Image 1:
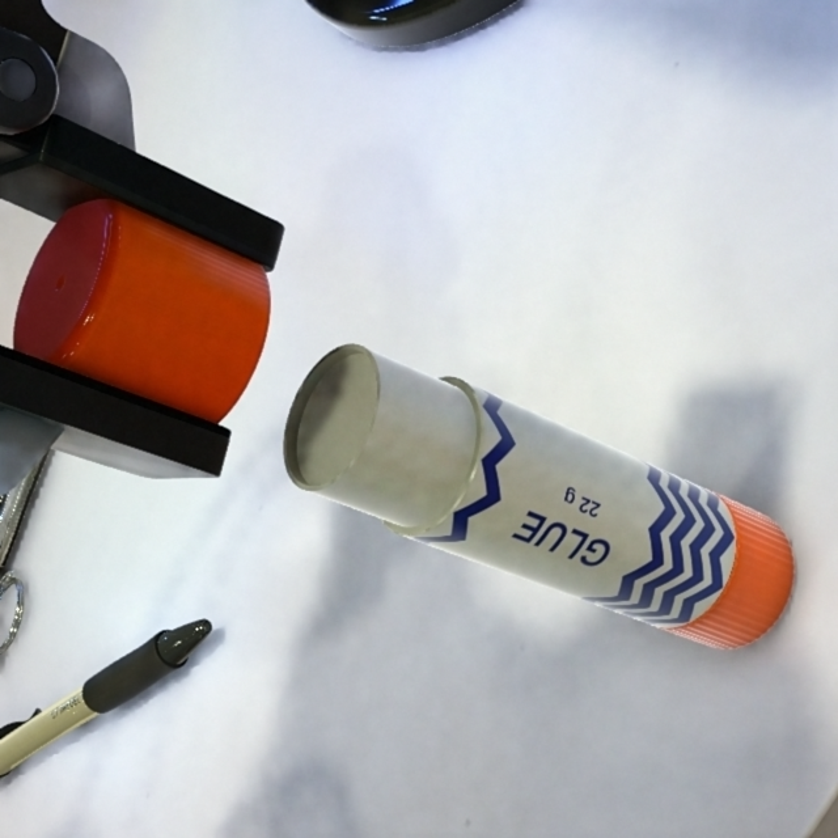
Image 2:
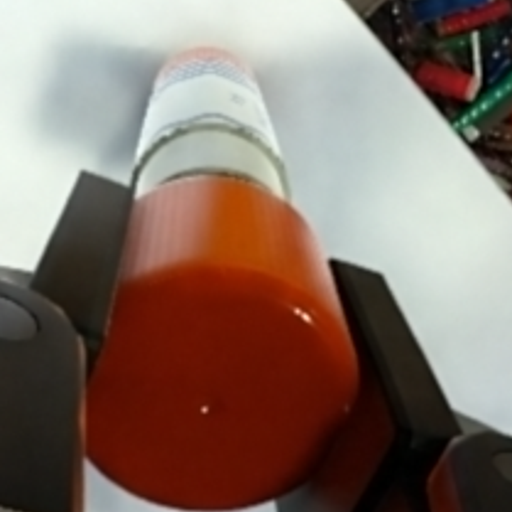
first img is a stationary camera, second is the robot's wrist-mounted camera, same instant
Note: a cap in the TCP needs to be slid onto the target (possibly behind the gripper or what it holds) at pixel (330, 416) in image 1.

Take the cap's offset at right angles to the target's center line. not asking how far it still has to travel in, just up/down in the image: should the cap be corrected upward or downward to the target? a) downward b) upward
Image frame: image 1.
a

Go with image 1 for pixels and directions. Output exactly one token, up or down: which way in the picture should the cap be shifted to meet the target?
down

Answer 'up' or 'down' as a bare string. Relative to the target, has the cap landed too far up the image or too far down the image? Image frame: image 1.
up

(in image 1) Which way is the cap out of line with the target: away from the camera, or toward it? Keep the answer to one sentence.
It is out of line toward the camera.
